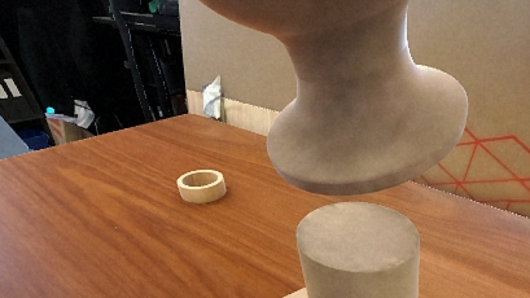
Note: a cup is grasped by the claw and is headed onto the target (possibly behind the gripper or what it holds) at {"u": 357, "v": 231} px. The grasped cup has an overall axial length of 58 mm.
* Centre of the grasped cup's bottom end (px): (364, 133)
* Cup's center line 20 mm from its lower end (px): (343, 22)
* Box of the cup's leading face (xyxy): [274, 83, 465, 199]
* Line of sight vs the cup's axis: 60°
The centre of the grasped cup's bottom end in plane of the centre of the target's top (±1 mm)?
No
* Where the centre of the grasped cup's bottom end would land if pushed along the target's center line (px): (358, 223)
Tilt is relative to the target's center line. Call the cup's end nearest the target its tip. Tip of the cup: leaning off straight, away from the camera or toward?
Away
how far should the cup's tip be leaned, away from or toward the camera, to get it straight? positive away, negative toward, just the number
-13°
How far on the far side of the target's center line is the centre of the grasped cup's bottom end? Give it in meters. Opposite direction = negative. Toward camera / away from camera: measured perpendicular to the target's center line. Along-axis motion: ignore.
0.0039
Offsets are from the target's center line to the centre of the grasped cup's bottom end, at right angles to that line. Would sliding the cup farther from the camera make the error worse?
Yes
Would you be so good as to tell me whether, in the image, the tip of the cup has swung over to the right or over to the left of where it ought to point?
It has swung 13° over to the right.
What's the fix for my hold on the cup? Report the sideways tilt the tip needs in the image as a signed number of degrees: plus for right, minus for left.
-13°
